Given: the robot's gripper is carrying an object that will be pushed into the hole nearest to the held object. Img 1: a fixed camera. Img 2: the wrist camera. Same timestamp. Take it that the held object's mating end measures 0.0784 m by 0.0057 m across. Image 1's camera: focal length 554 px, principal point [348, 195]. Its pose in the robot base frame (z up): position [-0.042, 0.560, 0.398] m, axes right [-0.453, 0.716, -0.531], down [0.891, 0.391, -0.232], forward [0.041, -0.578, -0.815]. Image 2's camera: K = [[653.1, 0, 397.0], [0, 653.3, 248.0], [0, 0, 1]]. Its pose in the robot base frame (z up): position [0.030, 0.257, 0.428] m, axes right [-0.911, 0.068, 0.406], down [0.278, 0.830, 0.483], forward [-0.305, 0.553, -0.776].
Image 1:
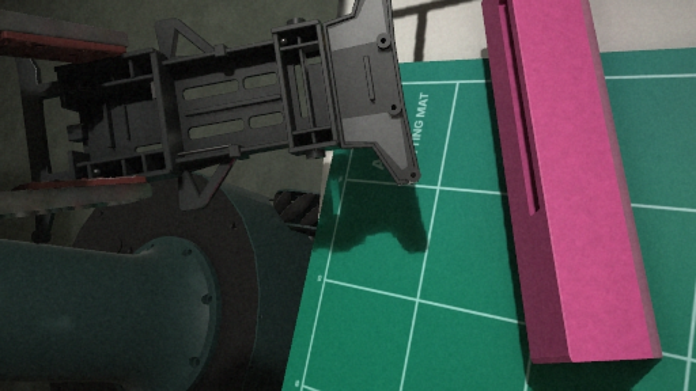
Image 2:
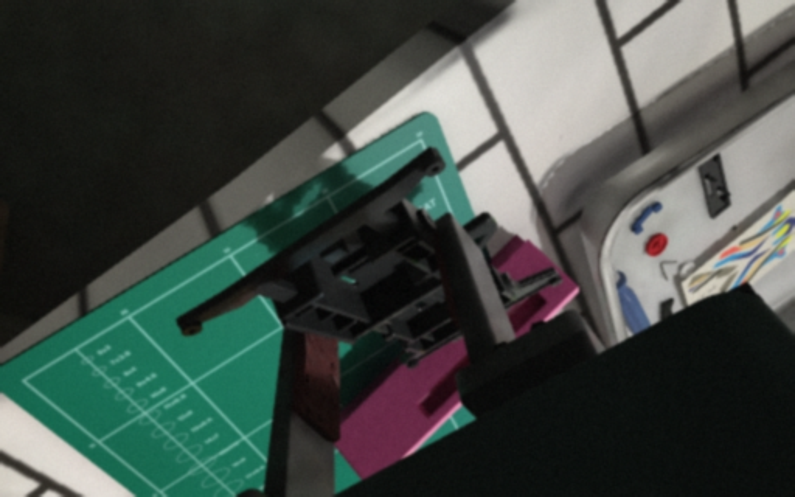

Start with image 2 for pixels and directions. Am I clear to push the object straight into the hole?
No. Swing the object's tail end 10° right and 5° down in the image, pivoting on its leading end. Turn it 15° counterclockwise, as seen from its tail end. Move the object 6.5 mm left and 13.1 mm down in the image. Then slide it straight in.

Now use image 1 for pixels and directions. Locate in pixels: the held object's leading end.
[405, 72]

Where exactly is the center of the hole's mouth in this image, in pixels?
[517, 96]

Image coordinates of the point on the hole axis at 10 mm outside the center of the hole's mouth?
[487, 98]

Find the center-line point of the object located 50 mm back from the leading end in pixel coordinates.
[269, 97]

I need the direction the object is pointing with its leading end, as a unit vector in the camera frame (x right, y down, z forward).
[0.98, -0.15, -0.13]

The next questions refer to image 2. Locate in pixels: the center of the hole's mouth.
[480, 353]

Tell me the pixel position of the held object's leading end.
[482, 321]

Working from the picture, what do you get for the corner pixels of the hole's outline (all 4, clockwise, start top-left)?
[415, 404], [533, 288], [547, 301], [427, 419]

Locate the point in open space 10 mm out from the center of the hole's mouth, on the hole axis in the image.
[477, 353]

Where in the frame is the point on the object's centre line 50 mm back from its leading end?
[439, 301]

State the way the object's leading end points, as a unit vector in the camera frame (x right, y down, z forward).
[0.43, 0.25, 0.87]

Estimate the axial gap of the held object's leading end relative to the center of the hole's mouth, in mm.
36.6 mm

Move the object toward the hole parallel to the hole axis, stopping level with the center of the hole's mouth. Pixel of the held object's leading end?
[493, 326]

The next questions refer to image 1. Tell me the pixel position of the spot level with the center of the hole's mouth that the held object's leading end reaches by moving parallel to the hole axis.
[507, 69]
